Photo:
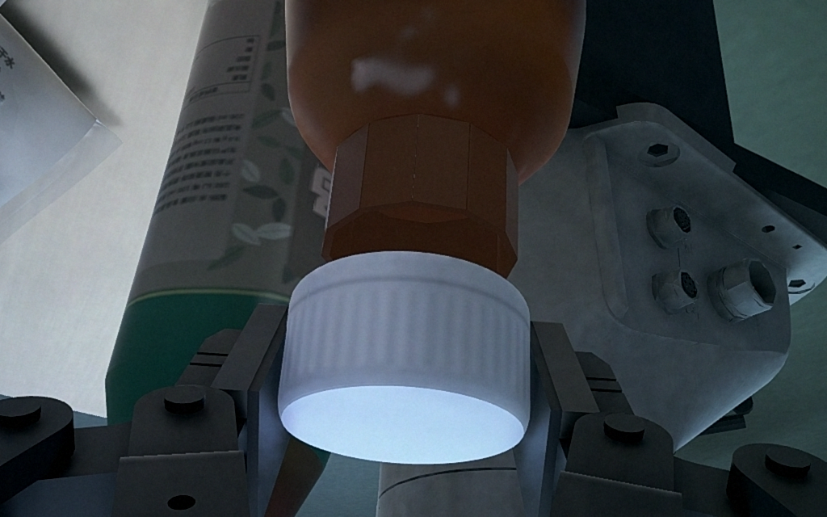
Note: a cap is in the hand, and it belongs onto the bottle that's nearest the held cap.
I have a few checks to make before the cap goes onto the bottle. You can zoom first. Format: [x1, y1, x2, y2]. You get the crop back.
[210, 130, 570, 490]
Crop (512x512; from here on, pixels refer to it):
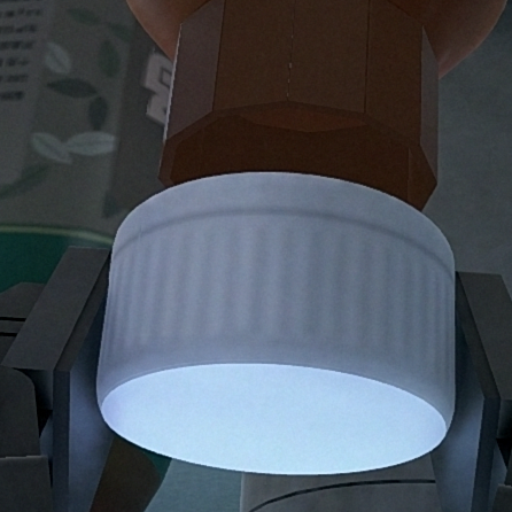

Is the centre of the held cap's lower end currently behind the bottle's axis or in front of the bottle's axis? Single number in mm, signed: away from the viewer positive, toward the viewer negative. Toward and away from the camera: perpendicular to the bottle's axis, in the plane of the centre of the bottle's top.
-0.2

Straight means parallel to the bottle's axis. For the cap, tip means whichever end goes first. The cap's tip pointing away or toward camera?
toward
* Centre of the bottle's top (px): (296, 180)
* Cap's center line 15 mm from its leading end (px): (276, 373)
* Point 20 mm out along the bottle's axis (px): (285, 335)
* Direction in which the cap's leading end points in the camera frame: [0.05, -0.88, 0.48]
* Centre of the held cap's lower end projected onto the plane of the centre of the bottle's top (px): (289, 179)
